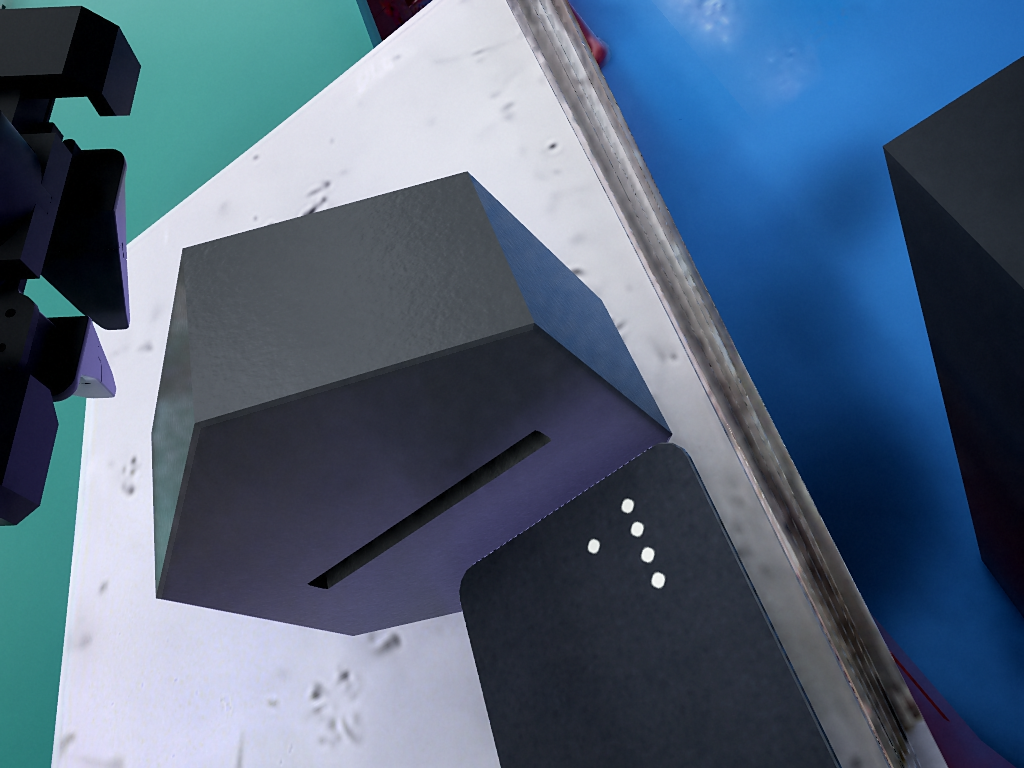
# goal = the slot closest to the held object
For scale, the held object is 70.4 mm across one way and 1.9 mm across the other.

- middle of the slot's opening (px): (424,515)
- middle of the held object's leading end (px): (558,509)
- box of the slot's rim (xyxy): [306, 429, 552, 589]
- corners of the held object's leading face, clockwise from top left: (460,571), (664,436), (669,439), (465,572)
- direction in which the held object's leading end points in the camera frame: [-0.27, -0.76, 0.59]
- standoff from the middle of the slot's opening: 11.9 mm
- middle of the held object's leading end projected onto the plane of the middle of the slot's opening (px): (542,469)
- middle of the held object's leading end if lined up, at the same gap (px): (435,557)
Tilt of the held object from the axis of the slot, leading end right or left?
right
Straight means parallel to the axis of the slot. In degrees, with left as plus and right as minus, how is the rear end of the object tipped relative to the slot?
+2°
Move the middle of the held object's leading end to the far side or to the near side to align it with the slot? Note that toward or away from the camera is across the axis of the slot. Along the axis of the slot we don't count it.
far side
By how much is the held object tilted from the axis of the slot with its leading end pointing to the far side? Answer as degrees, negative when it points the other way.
-1
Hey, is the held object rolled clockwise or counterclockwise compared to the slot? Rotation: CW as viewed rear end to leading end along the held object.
counterclockwise
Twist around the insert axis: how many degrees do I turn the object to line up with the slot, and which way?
6°, clockwise
